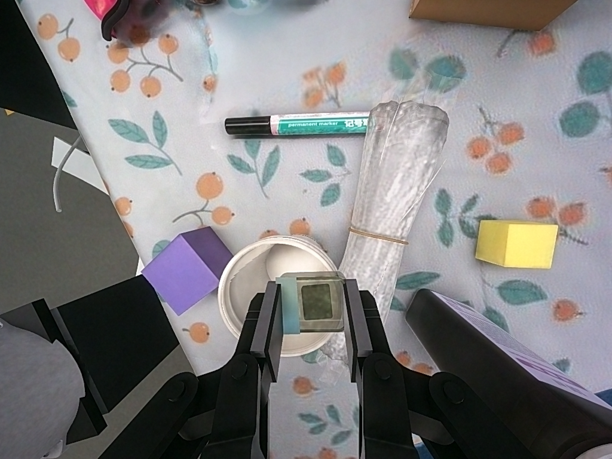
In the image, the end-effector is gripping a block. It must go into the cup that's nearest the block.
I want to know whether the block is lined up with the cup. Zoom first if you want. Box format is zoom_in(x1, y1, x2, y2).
zoom_in(150, 90, 460, 400)
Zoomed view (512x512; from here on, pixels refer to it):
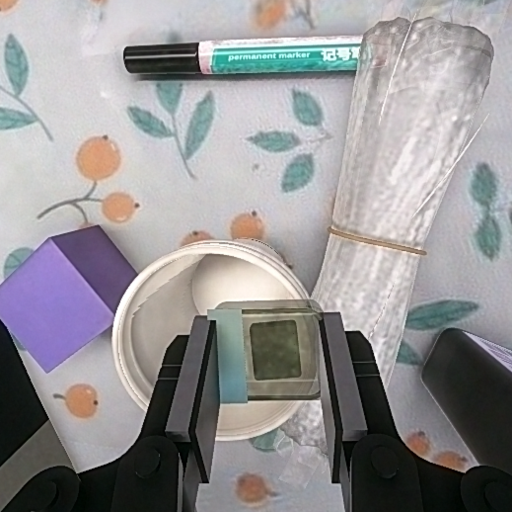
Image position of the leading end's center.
(269, 340)
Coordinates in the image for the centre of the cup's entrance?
(213, 348)
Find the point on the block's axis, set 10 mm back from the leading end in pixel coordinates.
(268, 351)
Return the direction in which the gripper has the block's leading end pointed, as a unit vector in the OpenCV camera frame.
[0.07, -0.03, 1.00]
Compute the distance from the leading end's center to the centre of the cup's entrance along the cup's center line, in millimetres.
13
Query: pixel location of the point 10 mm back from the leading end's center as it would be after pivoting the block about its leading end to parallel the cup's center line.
(268, 353)
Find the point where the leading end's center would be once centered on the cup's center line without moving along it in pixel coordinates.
(206, 364)
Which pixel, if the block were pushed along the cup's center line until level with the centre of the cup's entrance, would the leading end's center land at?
(271, 326)
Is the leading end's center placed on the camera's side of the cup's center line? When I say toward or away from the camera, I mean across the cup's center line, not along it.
yes
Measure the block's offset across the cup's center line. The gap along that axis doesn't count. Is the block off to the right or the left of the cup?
It's off to the right.
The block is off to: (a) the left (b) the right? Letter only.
b
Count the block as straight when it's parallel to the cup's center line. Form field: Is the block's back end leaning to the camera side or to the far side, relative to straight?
The back end leans 5° to the camera side.
